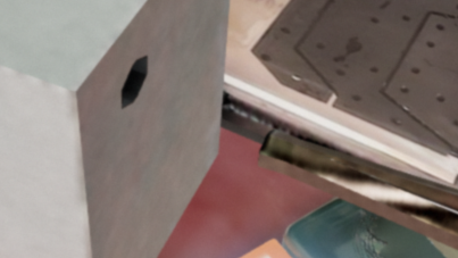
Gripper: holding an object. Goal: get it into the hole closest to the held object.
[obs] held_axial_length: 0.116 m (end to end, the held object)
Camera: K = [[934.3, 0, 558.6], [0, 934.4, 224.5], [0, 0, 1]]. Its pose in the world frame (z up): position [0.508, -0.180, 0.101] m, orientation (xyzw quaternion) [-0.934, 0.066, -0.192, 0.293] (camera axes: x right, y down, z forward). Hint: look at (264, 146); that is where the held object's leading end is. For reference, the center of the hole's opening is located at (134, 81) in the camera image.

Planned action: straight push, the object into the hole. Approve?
Not yet. Move the object 2.3 mm up in the image and 4.8 mm away from the camera. Then guide it straight in.
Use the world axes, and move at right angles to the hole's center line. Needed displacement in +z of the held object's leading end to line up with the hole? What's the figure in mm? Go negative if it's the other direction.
-2.3
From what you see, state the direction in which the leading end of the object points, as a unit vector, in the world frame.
[-0.91, 0.41, 0.01]
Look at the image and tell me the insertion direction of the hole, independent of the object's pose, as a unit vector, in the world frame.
[-0.91, 0.42, 0.00]
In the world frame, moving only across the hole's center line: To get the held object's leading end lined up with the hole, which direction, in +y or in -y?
+y
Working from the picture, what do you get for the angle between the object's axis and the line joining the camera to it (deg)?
81°
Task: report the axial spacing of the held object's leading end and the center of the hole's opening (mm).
19.8 mm
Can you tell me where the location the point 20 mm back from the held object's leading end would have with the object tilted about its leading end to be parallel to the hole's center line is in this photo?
(406, 197)
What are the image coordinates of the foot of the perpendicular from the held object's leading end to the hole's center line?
(275, 132)
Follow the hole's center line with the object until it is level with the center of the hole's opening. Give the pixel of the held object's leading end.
(117, 93)
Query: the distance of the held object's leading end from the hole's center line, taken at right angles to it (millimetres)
5.4 mm
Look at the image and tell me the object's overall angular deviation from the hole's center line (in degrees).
1°
